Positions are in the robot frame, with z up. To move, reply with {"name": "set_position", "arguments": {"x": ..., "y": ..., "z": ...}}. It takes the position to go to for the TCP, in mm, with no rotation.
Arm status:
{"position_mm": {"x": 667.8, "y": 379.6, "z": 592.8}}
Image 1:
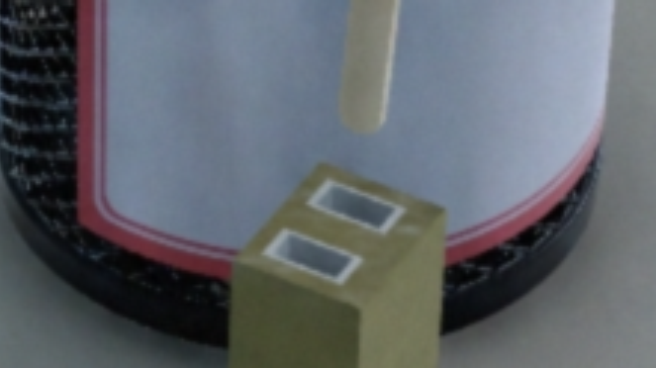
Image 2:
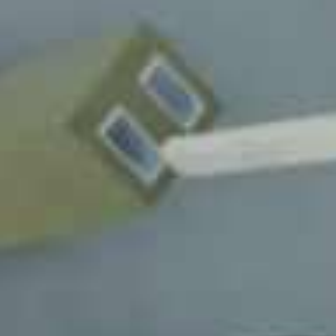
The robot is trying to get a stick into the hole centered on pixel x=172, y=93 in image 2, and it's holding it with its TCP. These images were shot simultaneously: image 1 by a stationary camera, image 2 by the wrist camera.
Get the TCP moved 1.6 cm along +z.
{"name": "set_position", "arguments": {"x": 667.8, "y": 379.6, "z": 608.8}}
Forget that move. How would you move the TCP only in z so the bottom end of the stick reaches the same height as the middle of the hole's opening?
{"name": "set_position", "arguments": {"x": 667.8, "y": 379.6, "z": 584.2}}
